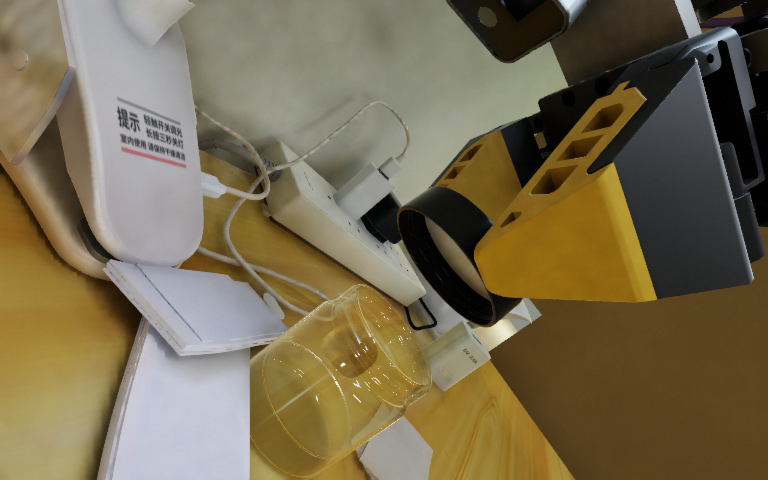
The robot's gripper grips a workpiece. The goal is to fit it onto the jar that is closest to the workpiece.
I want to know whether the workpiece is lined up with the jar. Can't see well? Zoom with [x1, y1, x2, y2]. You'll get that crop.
[170, 140, 490, 460]
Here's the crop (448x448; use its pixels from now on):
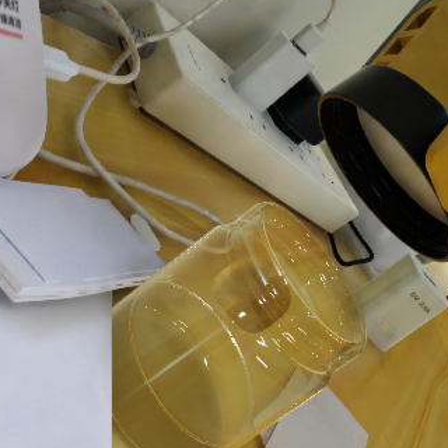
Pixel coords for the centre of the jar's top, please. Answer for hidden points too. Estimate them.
(314, 270)
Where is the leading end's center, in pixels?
(378, 181)
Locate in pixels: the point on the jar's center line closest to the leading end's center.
(401, 207)
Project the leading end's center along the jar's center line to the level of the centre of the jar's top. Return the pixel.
(291, 246)
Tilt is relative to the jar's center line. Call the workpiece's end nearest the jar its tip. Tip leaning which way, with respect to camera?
Toward the camera.
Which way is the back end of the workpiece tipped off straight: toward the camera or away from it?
The back end is tipped away from the camera.
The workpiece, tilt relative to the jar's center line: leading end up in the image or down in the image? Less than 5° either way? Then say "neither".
neither
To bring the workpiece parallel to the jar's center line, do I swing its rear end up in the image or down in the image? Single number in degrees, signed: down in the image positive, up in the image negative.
1
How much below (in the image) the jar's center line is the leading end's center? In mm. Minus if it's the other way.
-8
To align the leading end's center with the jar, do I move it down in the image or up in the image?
Down
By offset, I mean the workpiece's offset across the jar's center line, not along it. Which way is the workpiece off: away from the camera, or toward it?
toward
